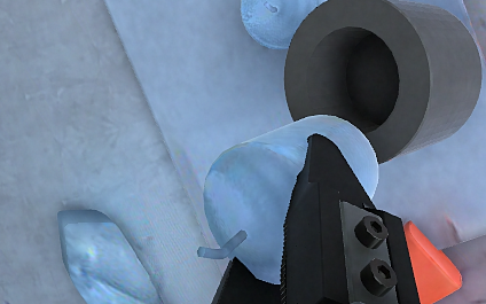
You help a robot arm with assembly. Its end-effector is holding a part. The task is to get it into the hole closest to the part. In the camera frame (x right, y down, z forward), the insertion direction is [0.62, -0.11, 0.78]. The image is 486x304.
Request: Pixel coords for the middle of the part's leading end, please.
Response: [330, 164]
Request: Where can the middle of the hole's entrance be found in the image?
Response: [349, 81]
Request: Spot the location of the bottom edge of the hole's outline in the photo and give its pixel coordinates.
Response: [360, 135]
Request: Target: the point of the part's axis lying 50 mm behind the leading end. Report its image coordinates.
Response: [240, 233]
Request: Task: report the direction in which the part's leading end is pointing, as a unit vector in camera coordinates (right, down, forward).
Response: [0.48, -0.25, 0.84]
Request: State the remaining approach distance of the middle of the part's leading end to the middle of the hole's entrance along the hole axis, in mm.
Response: 24 mm
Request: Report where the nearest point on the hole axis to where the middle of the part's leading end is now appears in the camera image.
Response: [309, 85]
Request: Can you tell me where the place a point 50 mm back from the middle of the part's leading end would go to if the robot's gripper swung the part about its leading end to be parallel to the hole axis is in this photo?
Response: [212, 201]
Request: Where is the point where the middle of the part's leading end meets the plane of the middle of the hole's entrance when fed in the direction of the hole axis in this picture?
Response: [368, 152]
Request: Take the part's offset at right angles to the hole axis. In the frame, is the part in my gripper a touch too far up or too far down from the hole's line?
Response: down
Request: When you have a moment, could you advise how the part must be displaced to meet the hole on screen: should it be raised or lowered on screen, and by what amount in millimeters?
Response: Raised, 26 mm
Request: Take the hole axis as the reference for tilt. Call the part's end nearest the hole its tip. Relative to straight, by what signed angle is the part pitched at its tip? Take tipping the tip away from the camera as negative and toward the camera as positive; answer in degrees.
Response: -7°
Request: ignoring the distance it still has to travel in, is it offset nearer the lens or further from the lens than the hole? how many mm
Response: nearer the lens, 2 mm
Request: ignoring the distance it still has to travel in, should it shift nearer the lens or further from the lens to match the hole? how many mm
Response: further from the lens, 2 mm
